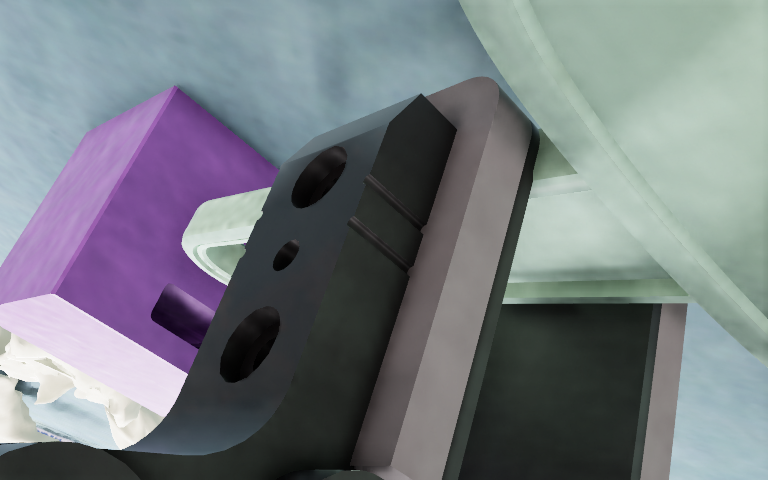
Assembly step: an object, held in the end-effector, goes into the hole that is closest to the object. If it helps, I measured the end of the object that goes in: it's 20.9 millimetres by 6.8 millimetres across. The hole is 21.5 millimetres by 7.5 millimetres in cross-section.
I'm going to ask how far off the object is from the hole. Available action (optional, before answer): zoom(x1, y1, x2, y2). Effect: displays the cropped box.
zoom(20, 40, 410, 430)
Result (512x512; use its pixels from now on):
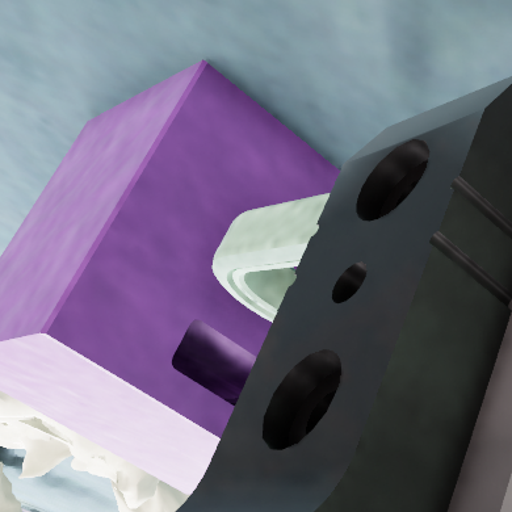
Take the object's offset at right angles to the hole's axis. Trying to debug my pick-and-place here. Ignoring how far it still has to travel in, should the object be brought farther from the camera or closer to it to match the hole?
Farther
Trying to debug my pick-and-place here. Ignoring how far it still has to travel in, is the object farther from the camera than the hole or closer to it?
Closer
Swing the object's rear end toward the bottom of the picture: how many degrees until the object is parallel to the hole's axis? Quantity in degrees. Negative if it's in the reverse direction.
-4
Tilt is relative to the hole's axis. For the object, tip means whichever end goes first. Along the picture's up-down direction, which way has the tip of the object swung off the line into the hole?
Upward
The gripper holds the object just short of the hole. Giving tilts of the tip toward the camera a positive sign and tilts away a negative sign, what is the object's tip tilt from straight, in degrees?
-2°
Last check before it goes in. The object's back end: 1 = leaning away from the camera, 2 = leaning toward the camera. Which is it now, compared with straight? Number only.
2
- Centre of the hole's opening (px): x=244, y=380
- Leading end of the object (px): x=258, y=284
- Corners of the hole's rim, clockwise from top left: x=194, y=315, x=314, y=395, x=292, y=442, x=168, y=365
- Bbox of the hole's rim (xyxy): [168, 315, 314, 442]
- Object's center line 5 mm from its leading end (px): x=279, y=282
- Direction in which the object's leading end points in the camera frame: [-0.66, 0.06, 0.75]
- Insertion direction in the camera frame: [-0.67, 0.13, 0.73]
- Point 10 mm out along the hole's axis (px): x=285, y=376
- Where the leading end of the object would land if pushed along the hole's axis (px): x=192, y=299
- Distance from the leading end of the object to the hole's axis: 13 mm
